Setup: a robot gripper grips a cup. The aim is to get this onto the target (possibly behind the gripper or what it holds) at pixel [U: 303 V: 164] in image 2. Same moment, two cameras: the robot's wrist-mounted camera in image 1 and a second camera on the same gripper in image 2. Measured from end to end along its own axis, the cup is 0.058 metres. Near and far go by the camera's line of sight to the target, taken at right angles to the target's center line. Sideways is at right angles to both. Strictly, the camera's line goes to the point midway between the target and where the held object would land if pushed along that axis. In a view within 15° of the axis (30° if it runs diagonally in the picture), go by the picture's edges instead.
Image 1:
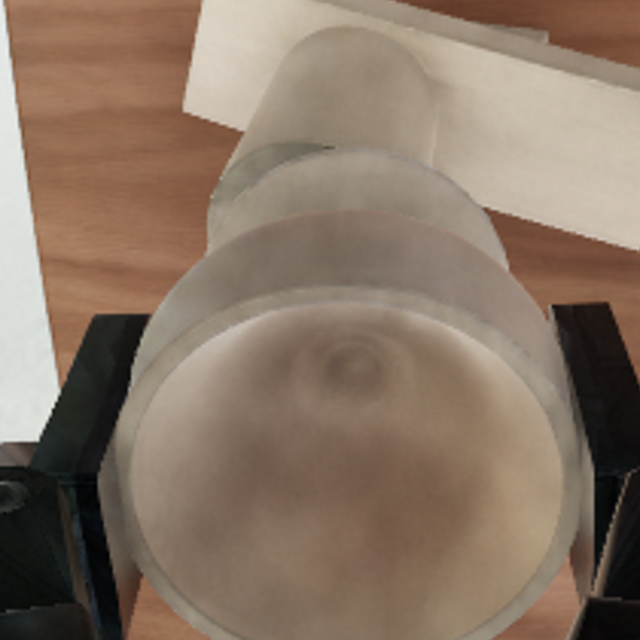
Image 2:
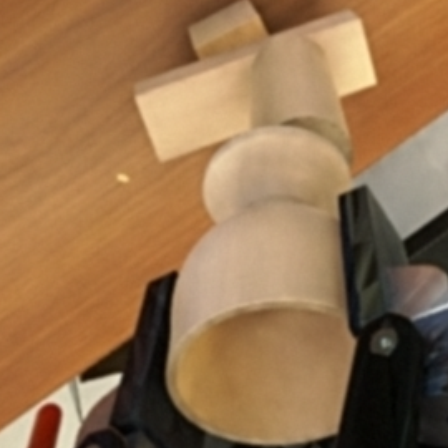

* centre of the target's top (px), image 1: [309, 244]
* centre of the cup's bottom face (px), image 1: [356, 287]
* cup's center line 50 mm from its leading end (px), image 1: [346, 461]
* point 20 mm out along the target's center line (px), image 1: [261, 304]
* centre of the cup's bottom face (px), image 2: [277, 182]
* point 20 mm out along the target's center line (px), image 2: [321, 202]
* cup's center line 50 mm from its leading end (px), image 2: [281, 345]
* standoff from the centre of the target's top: 6 mm
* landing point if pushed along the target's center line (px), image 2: [273, 172]
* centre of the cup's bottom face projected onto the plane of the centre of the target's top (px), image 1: [367, 271]
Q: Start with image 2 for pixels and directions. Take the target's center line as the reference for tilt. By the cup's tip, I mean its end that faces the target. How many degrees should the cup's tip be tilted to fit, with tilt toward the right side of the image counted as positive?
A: -14°
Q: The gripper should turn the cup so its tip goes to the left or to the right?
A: So the tip goes to the left.
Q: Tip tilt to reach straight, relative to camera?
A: 6° away from the camera.
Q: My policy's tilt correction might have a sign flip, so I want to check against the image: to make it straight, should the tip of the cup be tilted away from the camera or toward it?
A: The tip should be tilted away from the camera.
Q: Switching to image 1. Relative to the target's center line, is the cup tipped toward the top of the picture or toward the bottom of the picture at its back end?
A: up
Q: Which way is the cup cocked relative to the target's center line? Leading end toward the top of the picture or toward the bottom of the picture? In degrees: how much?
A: down, 4 degrees
